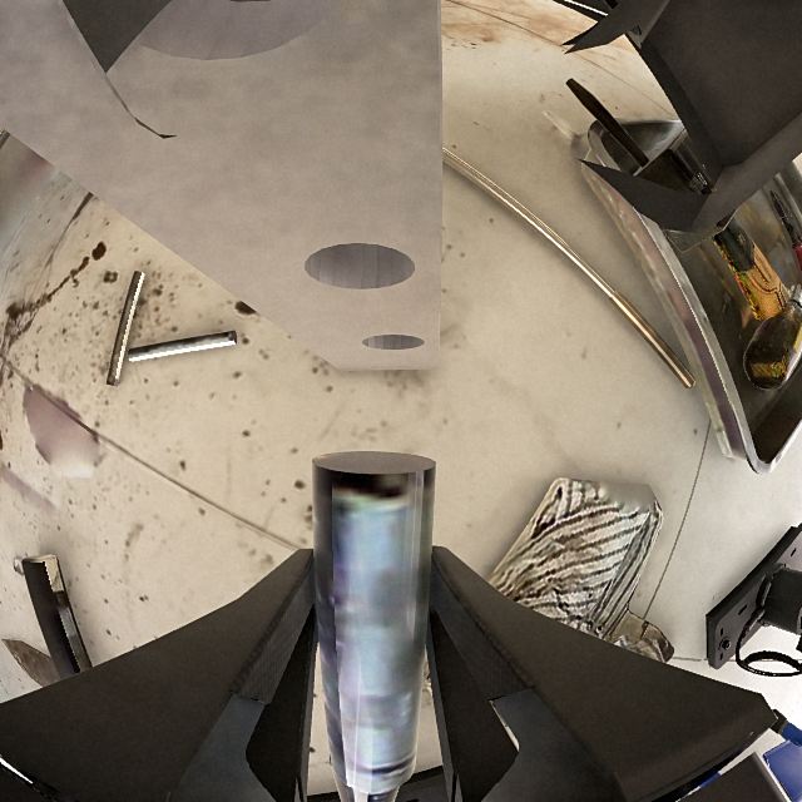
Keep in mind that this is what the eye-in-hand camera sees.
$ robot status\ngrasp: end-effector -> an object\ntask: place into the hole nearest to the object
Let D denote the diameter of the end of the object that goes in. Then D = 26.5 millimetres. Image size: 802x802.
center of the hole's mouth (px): [359, 269]
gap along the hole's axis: 46.4 mm
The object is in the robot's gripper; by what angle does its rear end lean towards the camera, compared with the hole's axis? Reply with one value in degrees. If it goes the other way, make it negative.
-7
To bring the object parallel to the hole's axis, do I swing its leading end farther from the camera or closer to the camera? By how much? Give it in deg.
7 deg farther
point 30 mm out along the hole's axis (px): [356, 388]
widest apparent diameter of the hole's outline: 110 px
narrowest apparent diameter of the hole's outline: 46 px
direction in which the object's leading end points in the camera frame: [0.03, -1.00, -0.03]
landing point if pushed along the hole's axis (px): [375, 258]
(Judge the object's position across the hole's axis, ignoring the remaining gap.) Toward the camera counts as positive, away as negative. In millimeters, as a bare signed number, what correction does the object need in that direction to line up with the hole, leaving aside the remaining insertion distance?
-6.0
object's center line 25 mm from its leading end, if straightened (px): [375, 571]
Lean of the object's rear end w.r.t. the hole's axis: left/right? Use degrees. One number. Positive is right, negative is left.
-1
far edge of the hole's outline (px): [360, 289]
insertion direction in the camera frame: [0.00, -1.00, 0.09]
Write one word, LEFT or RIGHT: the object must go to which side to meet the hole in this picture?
LEFT
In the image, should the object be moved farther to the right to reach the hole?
No
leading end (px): [374, 460]
